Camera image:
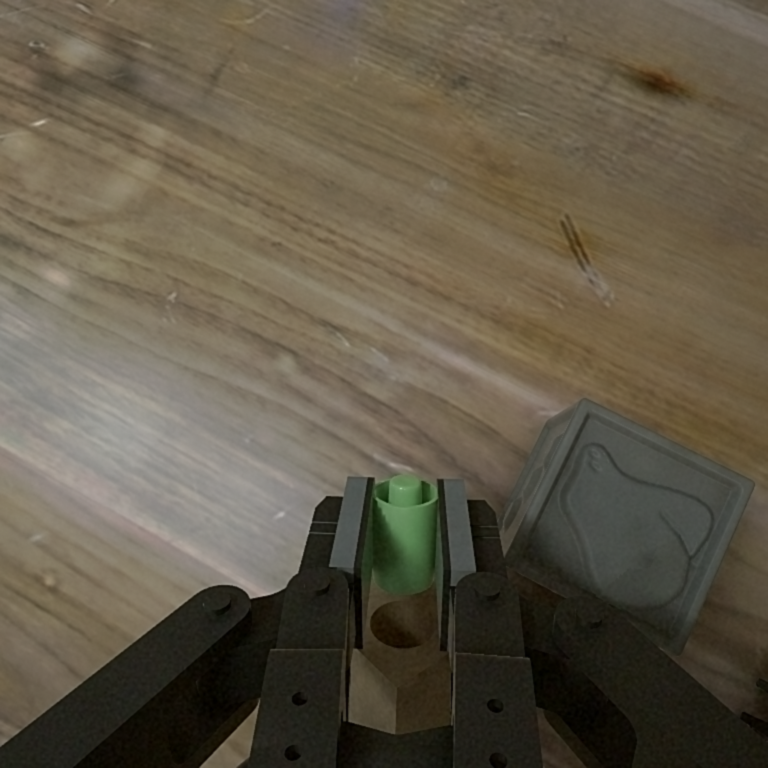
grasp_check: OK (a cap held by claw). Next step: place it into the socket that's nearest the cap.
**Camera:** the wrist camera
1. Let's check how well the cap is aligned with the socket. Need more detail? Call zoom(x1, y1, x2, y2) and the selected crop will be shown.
zoom(250, 390, 510, 650)
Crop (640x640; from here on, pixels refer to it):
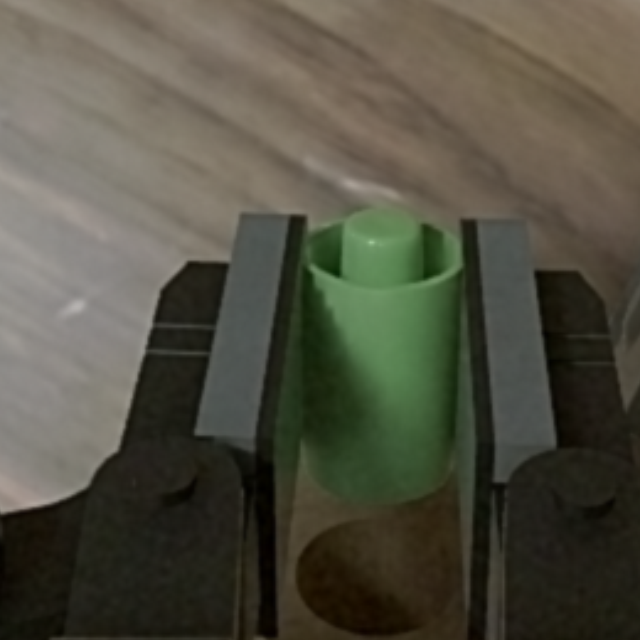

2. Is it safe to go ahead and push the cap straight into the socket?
Not yet. Swing the cap's tail end 7 deg closer to the camera, pivoting on its leading end. Move the cap 2 mm farther from the camera. Then slide it straight in.
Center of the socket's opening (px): [375, 575]
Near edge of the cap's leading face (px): [375, 505]
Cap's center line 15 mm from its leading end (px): [380, 331]
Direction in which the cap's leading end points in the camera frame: [-0.01, 0.96, 0.29]
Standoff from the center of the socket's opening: 17 mm
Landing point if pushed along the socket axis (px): [372, 585]
